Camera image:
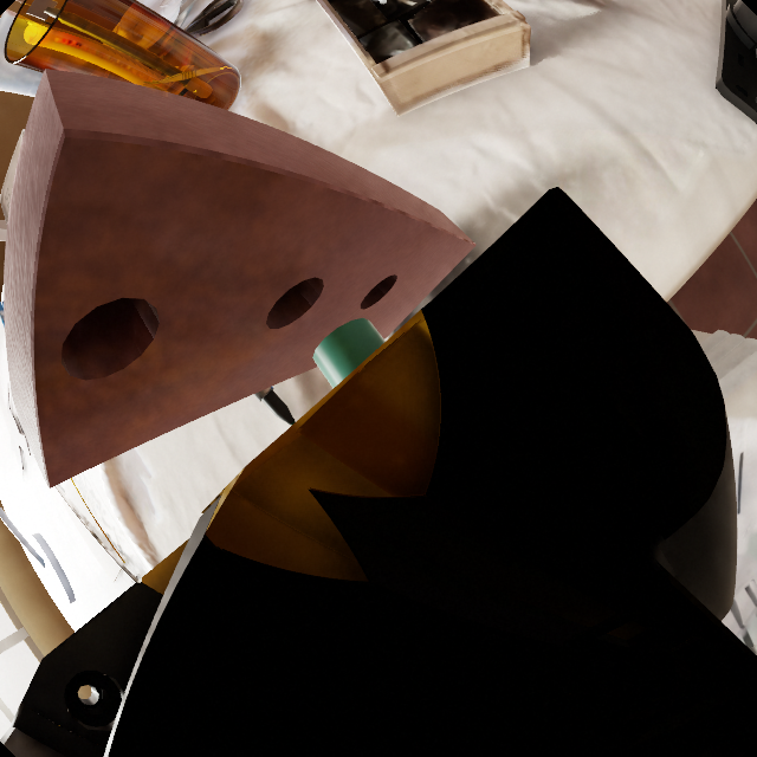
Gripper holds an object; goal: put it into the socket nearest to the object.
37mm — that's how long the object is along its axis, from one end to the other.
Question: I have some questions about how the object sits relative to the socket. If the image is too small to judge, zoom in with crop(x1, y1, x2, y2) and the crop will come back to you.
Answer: crop(220, 210, 400, 390)
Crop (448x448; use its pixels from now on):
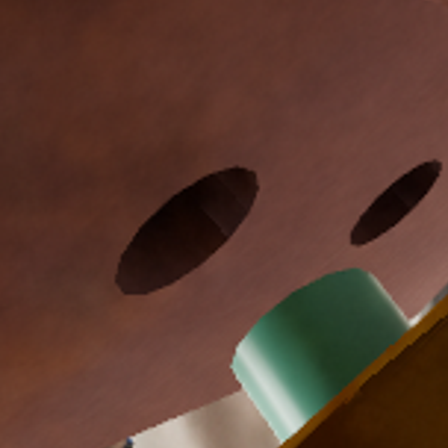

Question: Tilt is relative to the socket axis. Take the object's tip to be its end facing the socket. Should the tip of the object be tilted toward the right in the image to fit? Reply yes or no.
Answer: no

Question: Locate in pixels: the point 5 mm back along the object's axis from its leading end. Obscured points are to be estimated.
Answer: (333, 367)

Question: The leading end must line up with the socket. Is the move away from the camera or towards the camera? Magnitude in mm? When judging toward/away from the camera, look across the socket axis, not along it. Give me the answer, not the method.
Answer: 2 mm away

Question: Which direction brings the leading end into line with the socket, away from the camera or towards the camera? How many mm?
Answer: 2 mm away

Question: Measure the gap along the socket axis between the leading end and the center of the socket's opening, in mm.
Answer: 15

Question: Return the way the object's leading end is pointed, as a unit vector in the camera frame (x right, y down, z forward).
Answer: [-0.57, -0.78, 0.26]

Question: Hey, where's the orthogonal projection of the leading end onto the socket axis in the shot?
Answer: (286, 346)

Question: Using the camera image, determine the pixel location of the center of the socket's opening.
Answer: (188, 233)

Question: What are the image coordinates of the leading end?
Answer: (302, 324)

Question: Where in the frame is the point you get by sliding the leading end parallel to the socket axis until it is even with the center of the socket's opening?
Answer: (201, 209)

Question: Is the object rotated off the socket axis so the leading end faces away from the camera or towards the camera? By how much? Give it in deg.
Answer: 10° away

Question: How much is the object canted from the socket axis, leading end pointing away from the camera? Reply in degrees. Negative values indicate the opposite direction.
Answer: 10
